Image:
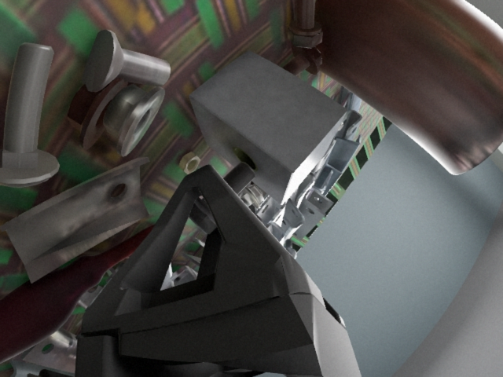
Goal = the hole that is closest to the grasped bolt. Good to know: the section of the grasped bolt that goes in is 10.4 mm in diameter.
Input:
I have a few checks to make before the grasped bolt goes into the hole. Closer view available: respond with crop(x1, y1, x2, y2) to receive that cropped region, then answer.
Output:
crop(170, 110, 290, 230)
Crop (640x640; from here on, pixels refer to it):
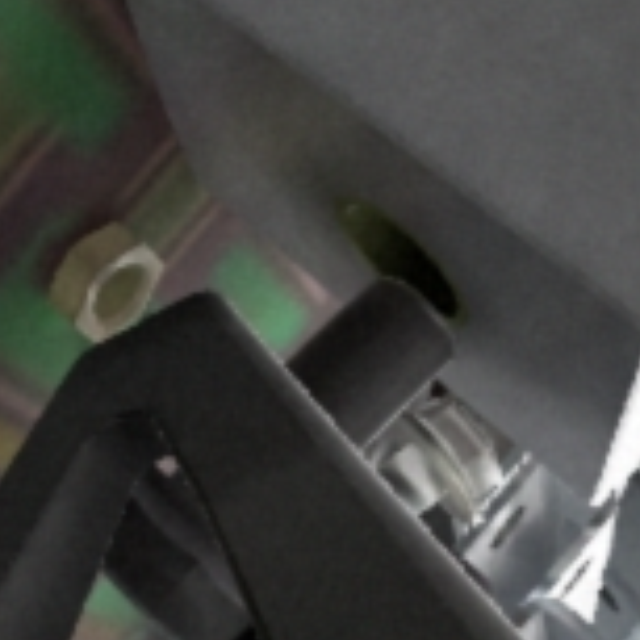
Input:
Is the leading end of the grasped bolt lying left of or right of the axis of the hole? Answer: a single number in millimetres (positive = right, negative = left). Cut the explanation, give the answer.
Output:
+4.4
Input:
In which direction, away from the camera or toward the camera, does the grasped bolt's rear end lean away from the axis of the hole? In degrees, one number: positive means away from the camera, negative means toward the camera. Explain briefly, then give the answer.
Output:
If it were straight, the grasped bolt would be seen about 73° from end-on
It's seen about 77° from end-on
Its rear end leans 77 - 73 = 4° away from the camera, so its leading end points toward the camera
So: +4
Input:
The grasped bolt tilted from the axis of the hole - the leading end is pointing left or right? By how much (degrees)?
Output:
Right, 2°
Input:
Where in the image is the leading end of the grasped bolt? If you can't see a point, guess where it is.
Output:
(422, 310)
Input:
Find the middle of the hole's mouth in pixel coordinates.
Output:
(400, 262)
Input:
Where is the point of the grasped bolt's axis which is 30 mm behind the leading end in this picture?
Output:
(181, 547)
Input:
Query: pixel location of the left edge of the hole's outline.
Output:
(345, 208)
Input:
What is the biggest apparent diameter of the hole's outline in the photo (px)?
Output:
151 px
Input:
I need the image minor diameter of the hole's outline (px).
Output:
47 px
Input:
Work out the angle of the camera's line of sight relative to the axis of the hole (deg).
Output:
72°
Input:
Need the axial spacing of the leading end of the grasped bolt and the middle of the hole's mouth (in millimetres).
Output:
2.0 mm
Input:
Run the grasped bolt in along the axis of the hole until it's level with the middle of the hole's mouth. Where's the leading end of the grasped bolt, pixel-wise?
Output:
(436, 295)
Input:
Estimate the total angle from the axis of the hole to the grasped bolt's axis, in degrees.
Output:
4°
